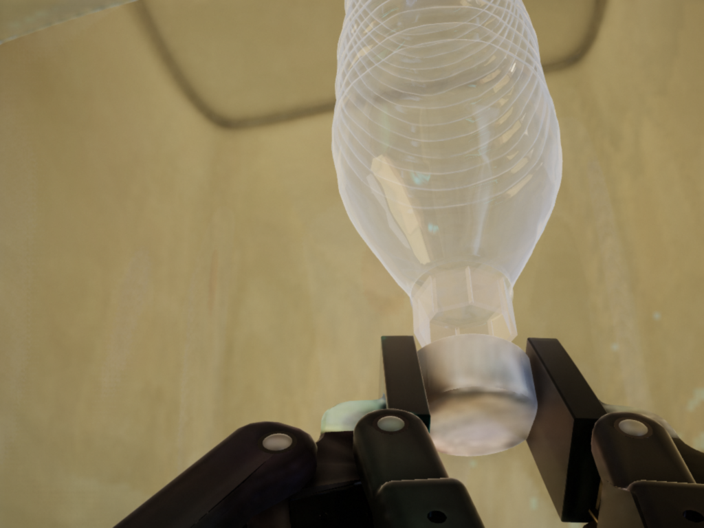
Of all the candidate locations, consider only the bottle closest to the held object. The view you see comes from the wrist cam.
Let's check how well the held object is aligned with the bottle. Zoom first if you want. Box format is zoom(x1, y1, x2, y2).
zoom(400, 290, 580, 470)
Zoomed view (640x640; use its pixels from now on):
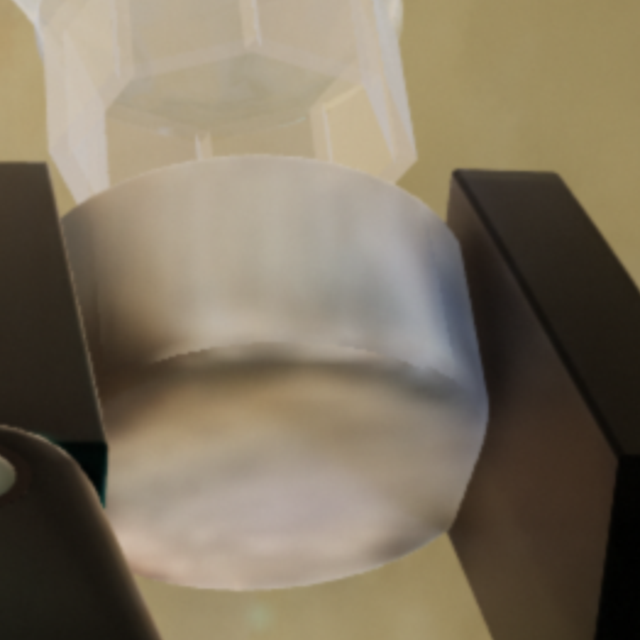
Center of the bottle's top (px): (231, 156)
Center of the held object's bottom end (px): (238, 284)
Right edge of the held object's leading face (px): (468, 263)
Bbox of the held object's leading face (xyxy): [13, 144, 465, 407]
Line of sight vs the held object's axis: 54.9°
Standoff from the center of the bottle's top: 6.7 mm
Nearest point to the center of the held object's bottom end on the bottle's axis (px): (240, 242)
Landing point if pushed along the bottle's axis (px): (229, 198)
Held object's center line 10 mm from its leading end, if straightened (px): (252, 421)
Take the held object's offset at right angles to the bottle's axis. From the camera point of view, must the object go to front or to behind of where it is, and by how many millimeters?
To front, 4.4 mm
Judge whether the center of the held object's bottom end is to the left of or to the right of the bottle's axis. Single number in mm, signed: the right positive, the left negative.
-0.4
